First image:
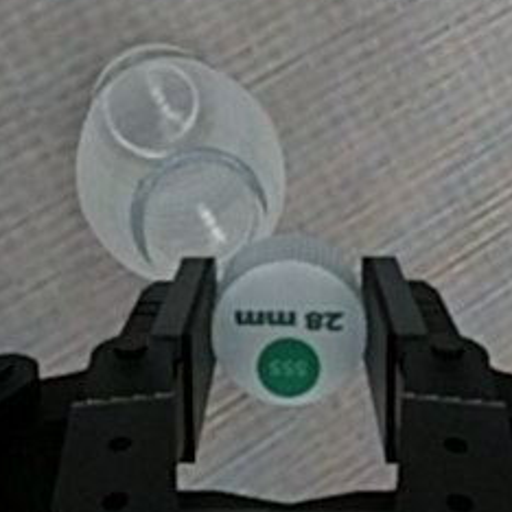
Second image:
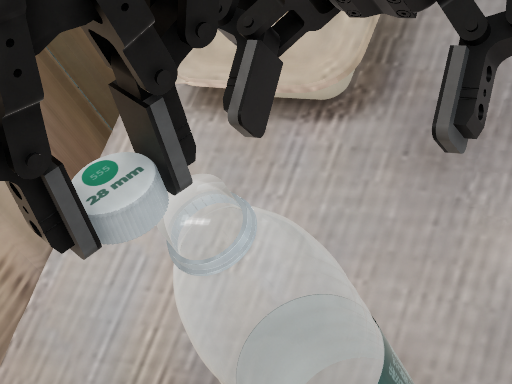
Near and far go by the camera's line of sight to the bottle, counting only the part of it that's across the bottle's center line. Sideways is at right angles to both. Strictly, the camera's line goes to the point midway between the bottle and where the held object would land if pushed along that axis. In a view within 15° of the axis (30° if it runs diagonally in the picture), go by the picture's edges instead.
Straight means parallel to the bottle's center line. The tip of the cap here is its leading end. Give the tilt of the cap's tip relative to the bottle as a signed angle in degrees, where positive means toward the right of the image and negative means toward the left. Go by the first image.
+13°
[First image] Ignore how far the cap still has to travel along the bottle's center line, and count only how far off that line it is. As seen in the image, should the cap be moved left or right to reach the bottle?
Left
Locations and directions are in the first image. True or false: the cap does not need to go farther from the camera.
True
